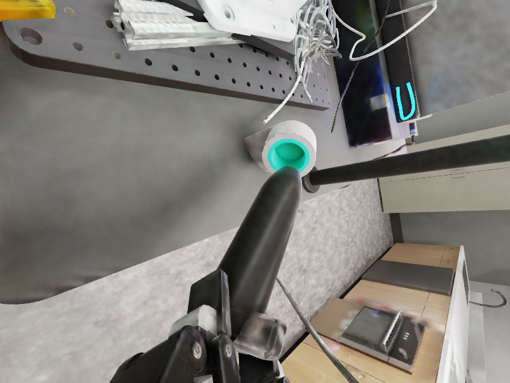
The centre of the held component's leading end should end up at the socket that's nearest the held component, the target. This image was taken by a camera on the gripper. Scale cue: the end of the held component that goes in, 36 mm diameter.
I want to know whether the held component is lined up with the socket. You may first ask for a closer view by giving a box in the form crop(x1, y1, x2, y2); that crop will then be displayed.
crop(120, 80, 350, 310)
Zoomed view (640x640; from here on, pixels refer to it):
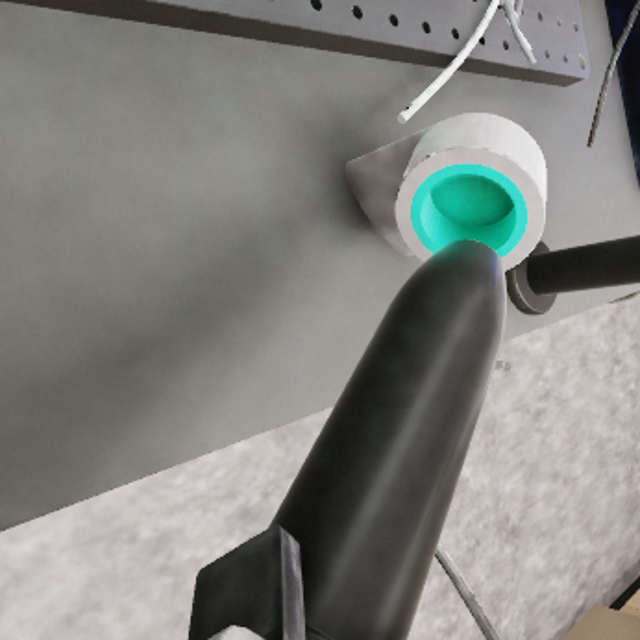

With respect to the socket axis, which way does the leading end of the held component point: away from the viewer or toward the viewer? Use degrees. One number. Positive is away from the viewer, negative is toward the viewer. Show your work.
Leading end at x=471, y=264
50 mm back along its center line: x=429, y=362
If it were straight, that would be at x=453, y=359
The difference has a component of 10.2 px away from the viewer
At about 2.31 px/mm, that's 10.2 / 2.31 = 4.4 mm
Its rear end leans asin(4.4 / 50) = 5° that way, so its leading end points toward the viewer
=> -5

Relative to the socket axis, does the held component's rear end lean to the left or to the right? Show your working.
Leading end at x=471, y=264
50 mm back along its center line: x=429, y=362
If it were straight, that would be at x=453, y=359
The difference has a component of 23.7 px to the left
At about 3.28 px/mm, that's 23.7 / 3.28 = 7.2 mm
Its rear end leans asin(7.2 / 50) = 8° that way, so its leading end points to the right
=> Left

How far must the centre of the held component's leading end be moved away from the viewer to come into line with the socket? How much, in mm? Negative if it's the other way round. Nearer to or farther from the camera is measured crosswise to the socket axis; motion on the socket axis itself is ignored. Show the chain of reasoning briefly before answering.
Leading end at x=471, y=264, socket at x=467, y=217
Gap along the axis ≈ 26.9 mm
Pushed straight in, it lands at x=478, y=226
Its miss has a component of 7.0 px away from the viewer
Scale that way ≈ 2.17 px/mm
Offset = 7.0 / 2.17 = 3.2 mm
=> -3.2

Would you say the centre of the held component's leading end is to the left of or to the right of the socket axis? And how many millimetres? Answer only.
Right, 4.8 mm
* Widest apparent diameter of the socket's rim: 96 px
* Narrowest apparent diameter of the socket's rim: 83 px
